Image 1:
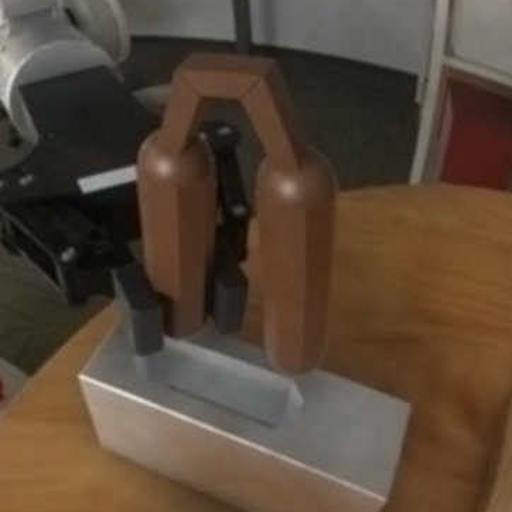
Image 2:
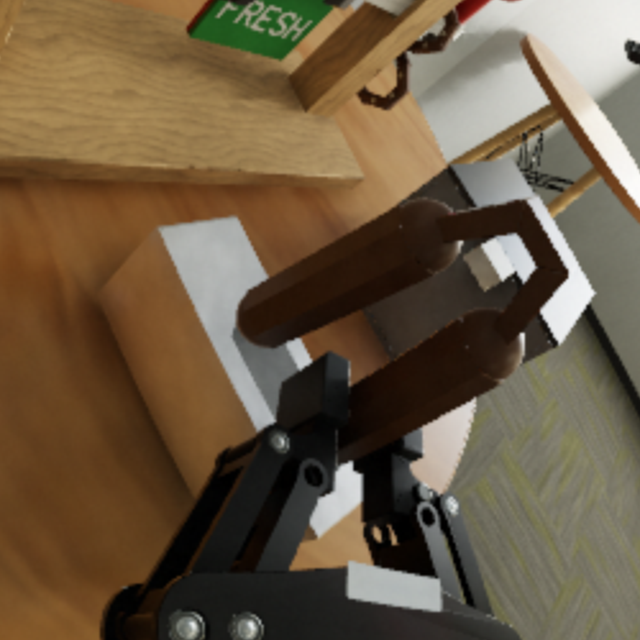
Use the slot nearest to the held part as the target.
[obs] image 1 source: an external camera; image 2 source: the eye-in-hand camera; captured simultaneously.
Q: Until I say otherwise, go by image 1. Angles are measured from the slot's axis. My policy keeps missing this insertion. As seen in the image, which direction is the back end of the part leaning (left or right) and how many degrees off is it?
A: Left, 2 degrees
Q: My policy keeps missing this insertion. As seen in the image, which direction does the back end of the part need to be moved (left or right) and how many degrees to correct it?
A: Right, 2 degrees
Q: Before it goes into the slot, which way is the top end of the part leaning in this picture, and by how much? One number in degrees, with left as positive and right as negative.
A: 2°
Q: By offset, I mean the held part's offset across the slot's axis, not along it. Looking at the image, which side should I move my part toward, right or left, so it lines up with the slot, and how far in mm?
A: Left, 5 mm
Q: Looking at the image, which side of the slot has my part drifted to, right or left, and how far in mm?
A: Right, 5 mm
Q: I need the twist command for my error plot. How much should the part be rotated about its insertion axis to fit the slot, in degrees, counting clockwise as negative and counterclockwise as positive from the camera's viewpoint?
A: -2°
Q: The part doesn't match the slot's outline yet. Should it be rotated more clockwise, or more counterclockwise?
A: It should be rotated more clockwise.
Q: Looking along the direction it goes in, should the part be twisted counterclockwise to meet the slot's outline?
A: No.
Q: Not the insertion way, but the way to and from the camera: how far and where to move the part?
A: 6 mm closer to the camera
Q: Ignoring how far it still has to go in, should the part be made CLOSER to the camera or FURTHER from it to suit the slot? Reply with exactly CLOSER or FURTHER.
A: CLOSER
